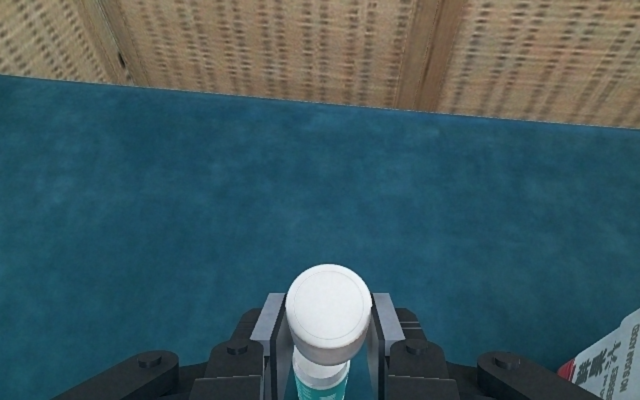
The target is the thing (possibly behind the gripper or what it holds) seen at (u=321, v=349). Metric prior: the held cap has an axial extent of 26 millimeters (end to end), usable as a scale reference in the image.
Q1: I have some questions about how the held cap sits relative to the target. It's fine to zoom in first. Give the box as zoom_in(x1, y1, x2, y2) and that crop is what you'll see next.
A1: zoom_in(250, 220, 430, 400)
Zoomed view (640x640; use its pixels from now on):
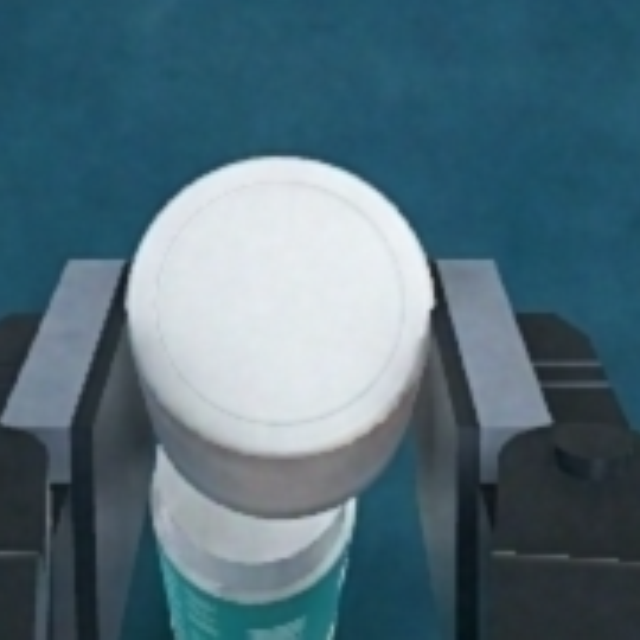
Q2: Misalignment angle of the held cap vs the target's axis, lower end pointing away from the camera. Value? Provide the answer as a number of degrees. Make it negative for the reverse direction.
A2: +3.9
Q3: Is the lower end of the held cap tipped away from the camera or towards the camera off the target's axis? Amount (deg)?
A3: Away, 3.9°
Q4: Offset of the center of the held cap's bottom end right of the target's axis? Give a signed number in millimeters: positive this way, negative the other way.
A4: +2.6
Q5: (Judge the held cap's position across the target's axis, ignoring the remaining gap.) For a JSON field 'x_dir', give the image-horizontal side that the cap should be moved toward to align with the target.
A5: left
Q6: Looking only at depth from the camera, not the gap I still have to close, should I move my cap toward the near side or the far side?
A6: Toward the far side.
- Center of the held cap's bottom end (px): (279, 381)
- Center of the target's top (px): (253, 461)
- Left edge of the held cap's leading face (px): (146, 380)
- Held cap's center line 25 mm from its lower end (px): (279, 302)
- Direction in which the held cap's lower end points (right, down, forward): [0.02, 0.49, 0.87]
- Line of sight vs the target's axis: 15.9°
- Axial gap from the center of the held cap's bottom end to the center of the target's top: 34.8 mm
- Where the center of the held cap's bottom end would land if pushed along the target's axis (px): (277, 483)
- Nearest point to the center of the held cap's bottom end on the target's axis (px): (252, 356)
